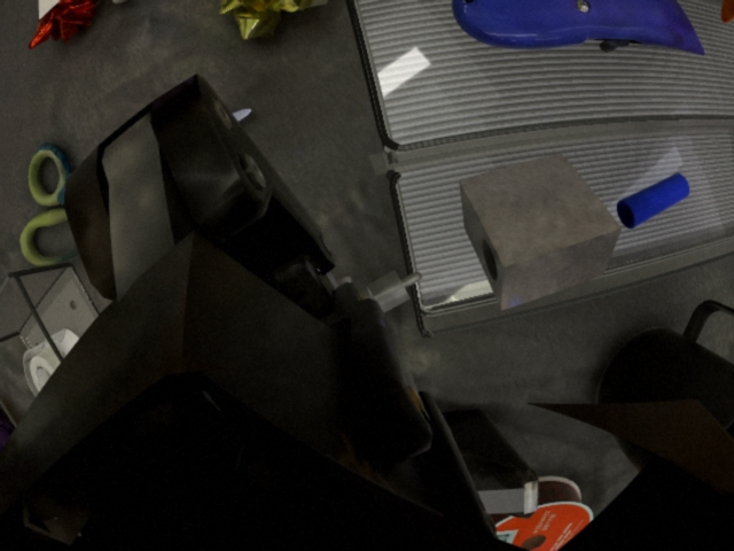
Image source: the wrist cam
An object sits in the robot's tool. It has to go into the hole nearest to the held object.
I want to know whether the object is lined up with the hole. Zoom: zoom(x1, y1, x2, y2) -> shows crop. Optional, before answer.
zoom(350, 170, 530, 350)
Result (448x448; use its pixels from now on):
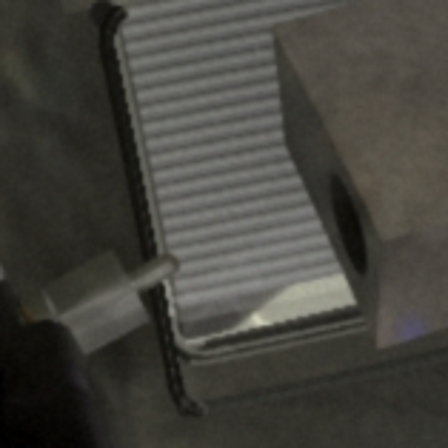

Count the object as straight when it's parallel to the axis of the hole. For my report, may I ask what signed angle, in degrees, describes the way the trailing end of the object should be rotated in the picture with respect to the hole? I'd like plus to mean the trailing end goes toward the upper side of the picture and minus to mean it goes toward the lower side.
+12°

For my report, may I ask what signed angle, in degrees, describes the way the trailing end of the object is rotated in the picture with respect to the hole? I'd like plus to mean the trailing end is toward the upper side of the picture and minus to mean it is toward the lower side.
-12°

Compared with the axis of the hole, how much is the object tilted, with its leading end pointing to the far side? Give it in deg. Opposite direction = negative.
4

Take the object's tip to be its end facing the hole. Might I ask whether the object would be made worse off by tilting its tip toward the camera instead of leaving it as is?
No

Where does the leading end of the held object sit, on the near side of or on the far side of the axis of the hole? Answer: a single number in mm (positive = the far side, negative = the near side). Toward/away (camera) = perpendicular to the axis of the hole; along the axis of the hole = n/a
-3.0
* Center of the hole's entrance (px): [347, 224]
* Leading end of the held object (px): [178, 259]
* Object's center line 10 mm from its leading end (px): [120, 290]
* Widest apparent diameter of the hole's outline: 106 px
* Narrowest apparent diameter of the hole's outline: 22 px
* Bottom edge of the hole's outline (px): [362, 275]
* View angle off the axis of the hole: 78°
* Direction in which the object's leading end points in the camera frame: [0.88, -0.47, -0.04]
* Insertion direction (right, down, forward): [0.95, -0.29, -0.12]
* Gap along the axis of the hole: 27.6 mm
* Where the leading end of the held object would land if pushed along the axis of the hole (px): [347, 207]
